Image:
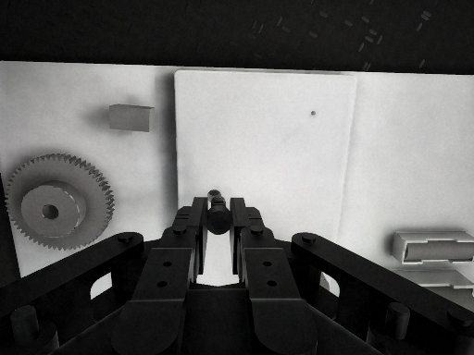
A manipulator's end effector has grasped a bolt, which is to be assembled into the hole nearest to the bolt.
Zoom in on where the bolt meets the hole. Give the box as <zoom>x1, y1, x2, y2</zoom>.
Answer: <zoom>160, 140, 260, 240</zoom>
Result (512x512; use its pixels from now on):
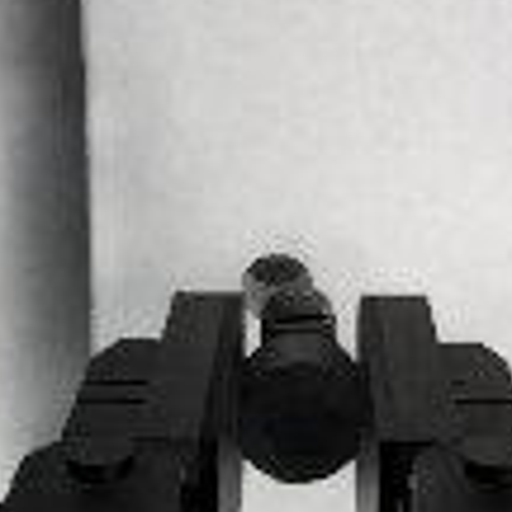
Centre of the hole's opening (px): [276, 289]
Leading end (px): [298, 319]
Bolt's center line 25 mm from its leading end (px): [300, 410]
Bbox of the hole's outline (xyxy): [239, 255, 312, 323]
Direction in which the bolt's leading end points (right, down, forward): [-0.06, -0.28, 0.96]
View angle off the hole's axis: 20°
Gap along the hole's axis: 18.5 mm
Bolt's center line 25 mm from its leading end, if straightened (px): [301, 412]
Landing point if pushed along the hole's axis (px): [297, 264]

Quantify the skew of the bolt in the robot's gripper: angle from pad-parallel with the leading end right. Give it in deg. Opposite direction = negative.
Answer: -1

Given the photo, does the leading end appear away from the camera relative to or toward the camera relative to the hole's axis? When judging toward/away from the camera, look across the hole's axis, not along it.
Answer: Toward

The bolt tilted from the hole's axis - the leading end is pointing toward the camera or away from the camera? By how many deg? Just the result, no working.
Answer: 0°
